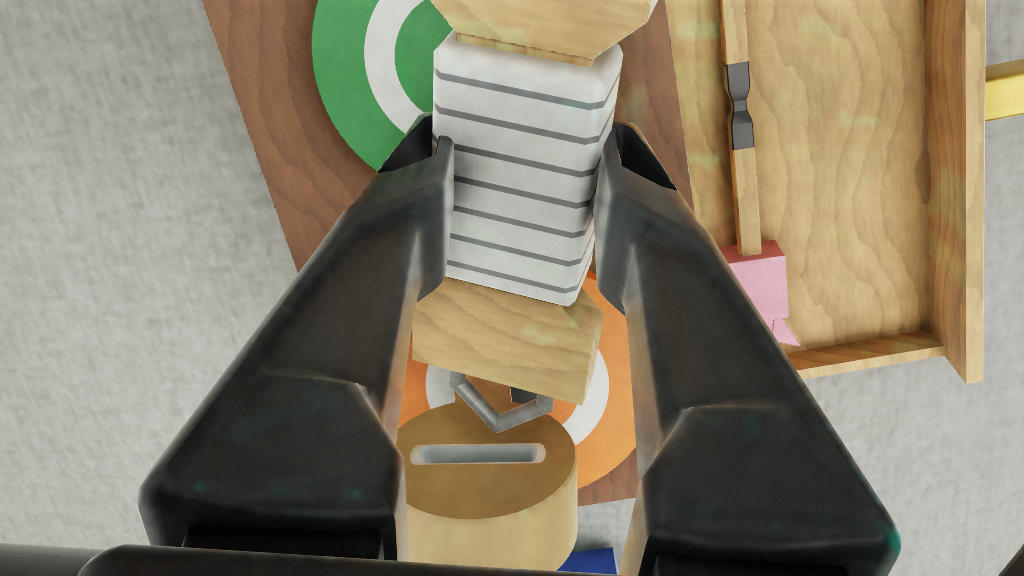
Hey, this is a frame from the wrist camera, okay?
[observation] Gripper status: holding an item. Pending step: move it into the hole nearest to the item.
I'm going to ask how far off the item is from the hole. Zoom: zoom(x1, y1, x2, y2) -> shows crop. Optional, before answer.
zoom(380, 80, 840, 540)
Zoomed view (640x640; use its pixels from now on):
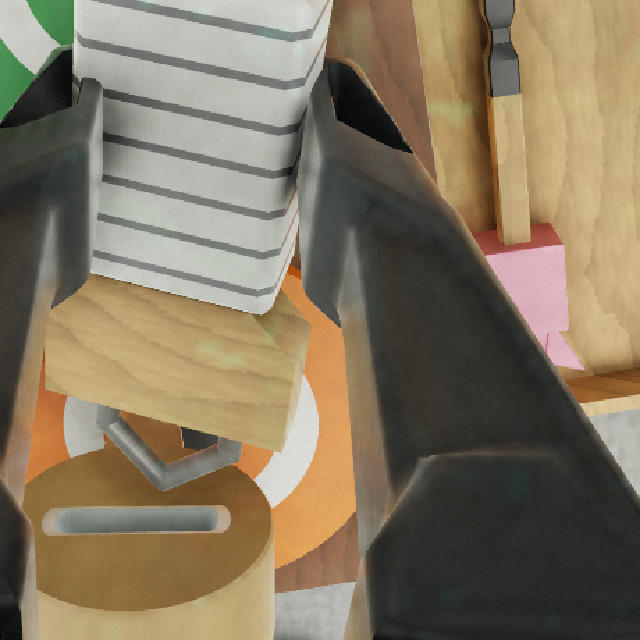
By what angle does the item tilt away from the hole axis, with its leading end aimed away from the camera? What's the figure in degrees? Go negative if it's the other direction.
13
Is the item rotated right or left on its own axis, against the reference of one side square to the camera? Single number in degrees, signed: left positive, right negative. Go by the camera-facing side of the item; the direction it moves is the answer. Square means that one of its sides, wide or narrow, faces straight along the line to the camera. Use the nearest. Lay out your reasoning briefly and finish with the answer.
Across its leading end, its midline runs from (147, 482) to (178, 490)
Square to the camera, that would run from (146, 485) to (179, 487)
So it's rolled about 14° left
Final answer: 14
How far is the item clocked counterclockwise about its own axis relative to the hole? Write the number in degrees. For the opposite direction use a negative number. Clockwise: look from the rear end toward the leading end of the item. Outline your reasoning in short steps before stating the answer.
Across its leading end, its midline runs from (147, 482) to (178, 490)
Matched to the hole, that would run from (146, 485) to (179, 487)
So it's rolled about 16° clockwise
Final answer: -16
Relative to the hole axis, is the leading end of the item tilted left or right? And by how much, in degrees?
5° left
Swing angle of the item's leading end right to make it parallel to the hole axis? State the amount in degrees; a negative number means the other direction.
5
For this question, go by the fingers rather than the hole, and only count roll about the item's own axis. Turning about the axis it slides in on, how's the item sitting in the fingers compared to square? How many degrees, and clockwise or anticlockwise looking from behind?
16 degrees clockwise
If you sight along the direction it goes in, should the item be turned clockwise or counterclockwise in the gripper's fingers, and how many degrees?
Counterclockwise, 16 degrees
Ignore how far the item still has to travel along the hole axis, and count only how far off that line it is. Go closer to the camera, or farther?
Closer.
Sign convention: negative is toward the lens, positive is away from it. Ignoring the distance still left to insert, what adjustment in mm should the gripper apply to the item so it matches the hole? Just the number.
-3.8
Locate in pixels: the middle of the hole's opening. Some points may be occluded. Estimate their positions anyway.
(136, 520)
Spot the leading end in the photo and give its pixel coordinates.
(163, 486)
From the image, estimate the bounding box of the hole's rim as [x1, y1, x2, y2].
[54, 507, 218, 533]
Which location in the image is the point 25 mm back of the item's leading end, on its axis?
(175, 342)
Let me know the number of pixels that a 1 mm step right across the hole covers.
7.8
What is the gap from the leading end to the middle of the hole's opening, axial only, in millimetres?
2.3
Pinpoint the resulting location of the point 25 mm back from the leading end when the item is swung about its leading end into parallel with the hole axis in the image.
(154, 316)
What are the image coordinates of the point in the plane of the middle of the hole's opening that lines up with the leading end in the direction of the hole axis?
(164, 500)
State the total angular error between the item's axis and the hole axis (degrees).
14
